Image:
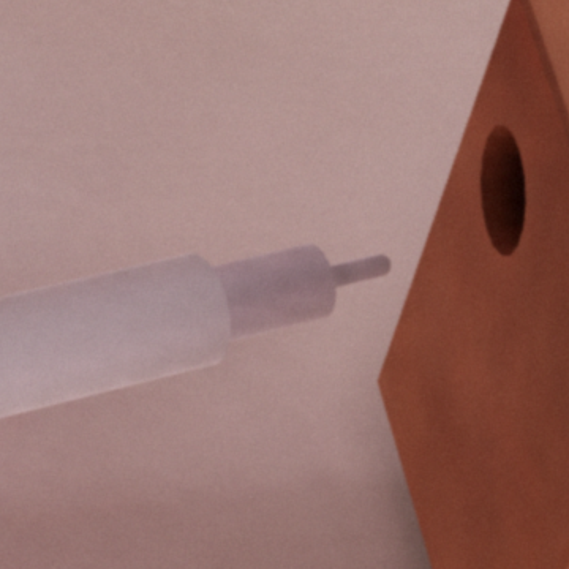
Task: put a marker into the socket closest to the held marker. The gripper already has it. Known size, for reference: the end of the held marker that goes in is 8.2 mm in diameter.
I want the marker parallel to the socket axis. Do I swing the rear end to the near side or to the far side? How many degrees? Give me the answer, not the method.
Far side, 12°
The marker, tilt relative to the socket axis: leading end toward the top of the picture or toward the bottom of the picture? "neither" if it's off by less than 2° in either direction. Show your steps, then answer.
Leading end at [389, 262]
20 mm back along its center line: [150, 321]
If it were straight, that would be at [124, 276]
The difference has a component of 44.7 px toward the bottom of the picture
At about 14.04 px/mm, that's 44.7 / 14.04 = 3.2 mm
Its rear end leans asin(3.2 / 20) = 9° that way, so its leading end points toward the top of the picture
Answer: Up
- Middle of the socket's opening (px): [502, 190]
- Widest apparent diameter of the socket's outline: 131 px
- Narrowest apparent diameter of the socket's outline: 44 px
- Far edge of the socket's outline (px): [480, 192]
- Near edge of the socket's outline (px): [525, 189]
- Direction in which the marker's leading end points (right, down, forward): [0.82, -0.21, 0.54]
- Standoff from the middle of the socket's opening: 9.5 mm
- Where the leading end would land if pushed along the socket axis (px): [511, 256]
